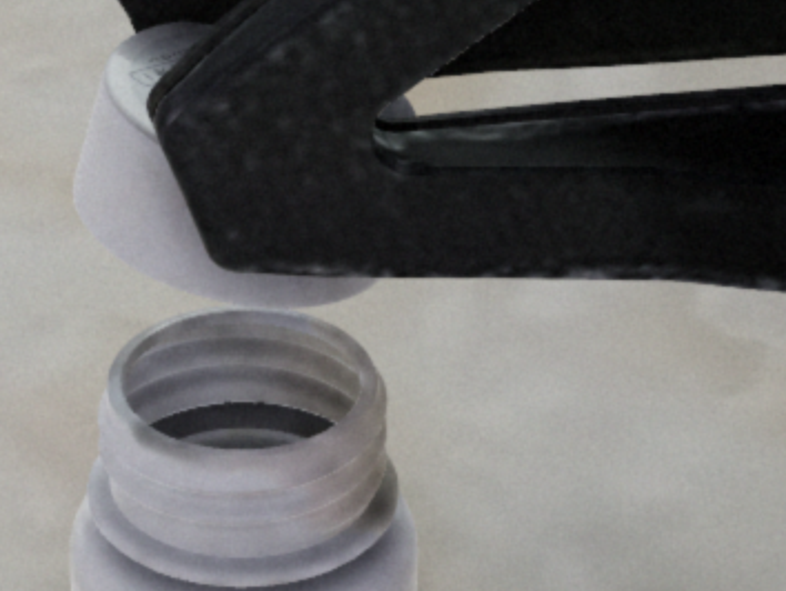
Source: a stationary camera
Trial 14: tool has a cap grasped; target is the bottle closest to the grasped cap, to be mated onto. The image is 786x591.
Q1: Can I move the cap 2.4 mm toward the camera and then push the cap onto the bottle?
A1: No. Tilt the cap's upper end 12° left and 2° toward the camera, pivoting on its leading end. Then make that move, and push it straight on.
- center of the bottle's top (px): (243, 377)
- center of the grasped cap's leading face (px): (233, 220)
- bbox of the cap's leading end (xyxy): [72, 135, 395, 310]
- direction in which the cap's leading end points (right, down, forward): [-0.17, 0.82, 0.54]
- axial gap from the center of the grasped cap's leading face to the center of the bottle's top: 13.5 mm
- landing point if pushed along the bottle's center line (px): (235, 360)
